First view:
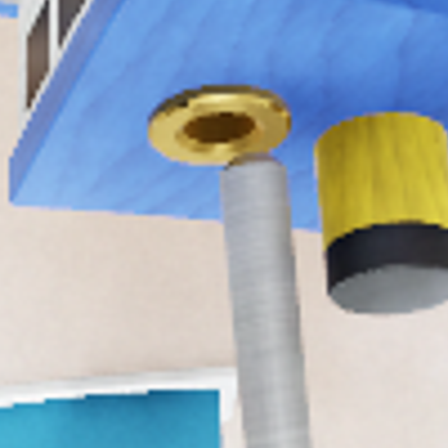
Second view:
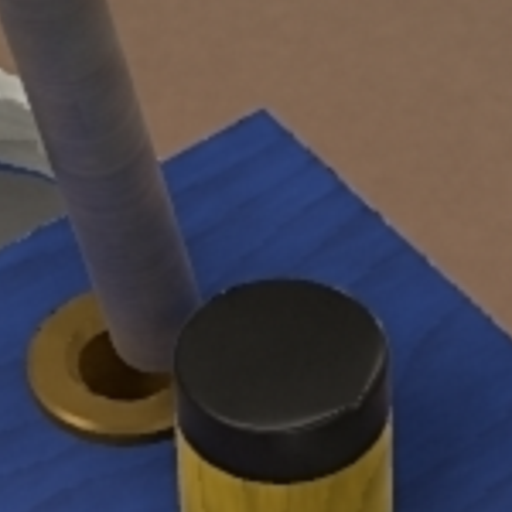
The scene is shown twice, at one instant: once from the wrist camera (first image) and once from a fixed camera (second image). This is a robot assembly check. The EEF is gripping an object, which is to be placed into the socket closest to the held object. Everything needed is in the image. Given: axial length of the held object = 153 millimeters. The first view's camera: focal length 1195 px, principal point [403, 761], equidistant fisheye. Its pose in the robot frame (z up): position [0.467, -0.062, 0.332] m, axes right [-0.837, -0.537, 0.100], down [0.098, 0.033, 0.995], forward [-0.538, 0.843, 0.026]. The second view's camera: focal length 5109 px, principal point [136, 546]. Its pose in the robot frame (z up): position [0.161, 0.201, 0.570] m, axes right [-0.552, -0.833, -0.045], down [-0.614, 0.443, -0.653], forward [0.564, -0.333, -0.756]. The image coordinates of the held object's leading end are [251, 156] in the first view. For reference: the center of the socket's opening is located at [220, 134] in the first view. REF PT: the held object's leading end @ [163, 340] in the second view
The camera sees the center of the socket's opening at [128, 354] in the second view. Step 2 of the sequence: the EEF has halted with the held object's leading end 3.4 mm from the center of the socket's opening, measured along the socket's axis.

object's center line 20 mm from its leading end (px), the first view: [266, 320]
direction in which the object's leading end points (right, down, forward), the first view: [-0.08, -0.95, -0.30]
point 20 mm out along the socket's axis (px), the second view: [116, 184]
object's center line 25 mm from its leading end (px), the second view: [112, 187]
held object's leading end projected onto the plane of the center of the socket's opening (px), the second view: [165, 368]
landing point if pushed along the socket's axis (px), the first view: [249, 131]
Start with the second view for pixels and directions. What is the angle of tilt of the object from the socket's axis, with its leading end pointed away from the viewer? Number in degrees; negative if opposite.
14
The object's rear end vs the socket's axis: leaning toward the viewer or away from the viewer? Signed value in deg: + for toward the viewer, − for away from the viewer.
14
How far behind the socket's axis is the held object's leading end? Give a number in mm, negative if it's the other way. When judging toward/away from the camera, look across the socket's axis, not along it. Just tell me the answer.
-1.9
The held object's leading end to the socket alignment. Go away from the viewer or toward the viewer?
away
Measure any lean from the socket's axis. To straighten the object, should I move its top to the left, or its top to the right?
Top to the right
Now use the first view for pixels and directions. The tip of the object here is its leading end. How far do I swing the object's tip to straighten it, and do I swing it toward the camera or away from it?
16°, away from the camera
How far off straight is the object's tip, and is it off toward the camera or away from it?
16°, toward the camera
